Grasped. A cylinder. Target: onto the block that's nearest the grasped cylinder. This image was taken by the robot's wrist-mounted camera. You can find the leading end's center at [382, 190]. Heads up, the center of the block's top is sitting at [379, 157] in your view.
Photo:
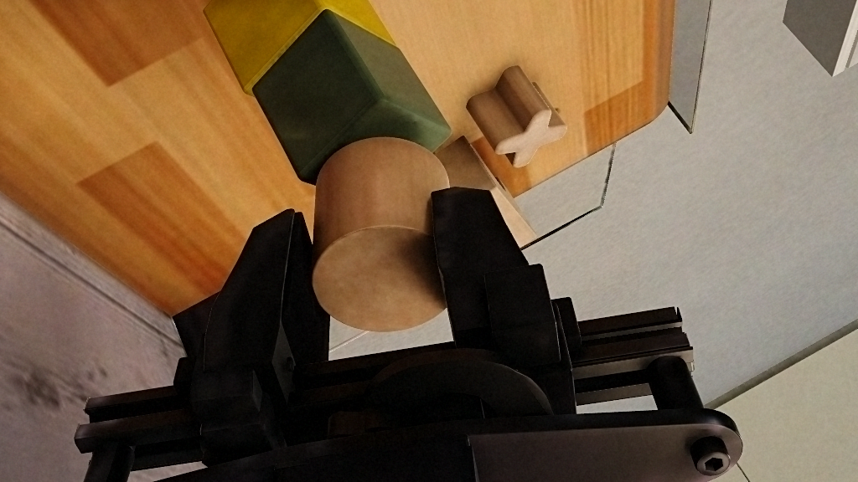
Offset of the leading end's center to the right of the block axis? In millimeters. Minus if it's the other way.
-2.9
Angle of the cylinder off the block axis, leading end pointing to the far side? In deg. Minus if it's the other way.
24
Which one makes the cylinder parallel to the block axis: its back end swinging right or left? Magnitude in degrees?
right, 17°
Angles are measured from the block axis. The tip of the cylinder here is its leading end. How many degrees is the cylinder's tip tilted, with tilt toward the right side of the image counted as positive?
17°
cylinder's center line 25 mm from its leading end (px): [385, 270]
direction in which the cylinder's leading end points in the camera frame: [-0.06, -0.66, 0.75]
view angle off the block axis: 57°
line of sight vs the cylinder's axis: 39°
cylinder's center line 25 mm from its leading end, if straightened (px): [435, 283]
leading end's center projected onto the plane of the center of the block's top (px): [367, 162]
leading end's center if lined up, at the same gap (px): [395, 185]
